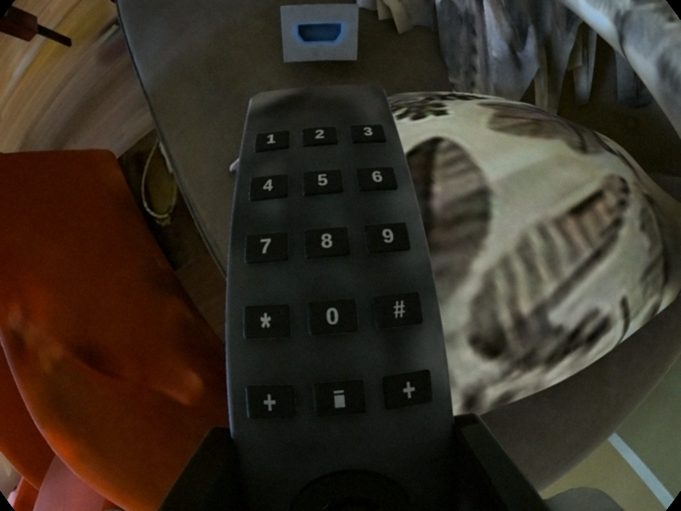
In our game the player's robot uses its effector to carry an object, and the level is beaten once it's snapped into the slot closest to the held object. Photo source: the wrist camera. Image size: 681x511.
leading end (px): [318, 109]
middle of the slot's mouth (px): [319, 33]
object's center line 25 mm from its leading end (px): [322, 162]
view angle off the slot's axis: 5 degrees
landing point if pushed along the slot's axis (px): [319, 38]
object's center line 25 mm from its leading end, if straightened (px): [317, 141]
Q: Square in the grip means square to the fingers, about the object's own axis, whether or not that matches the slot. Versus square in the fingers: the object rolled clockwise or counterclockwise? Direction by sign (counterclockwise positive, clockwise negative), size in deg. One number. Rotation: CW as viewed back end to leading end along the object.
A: -2
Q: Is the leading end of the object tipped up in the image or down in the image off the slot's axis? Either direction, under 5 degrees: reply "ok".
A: up
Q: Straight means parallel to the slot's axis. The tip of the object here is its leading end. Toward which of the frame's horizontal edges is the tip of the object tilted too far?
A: Toward the top edge
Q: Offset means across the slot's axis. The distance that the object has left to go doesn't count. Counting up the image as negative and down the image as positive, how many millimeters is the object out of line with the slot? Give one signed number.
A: +6.0 mm
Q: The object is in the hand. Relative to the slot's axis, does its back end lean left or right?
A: right
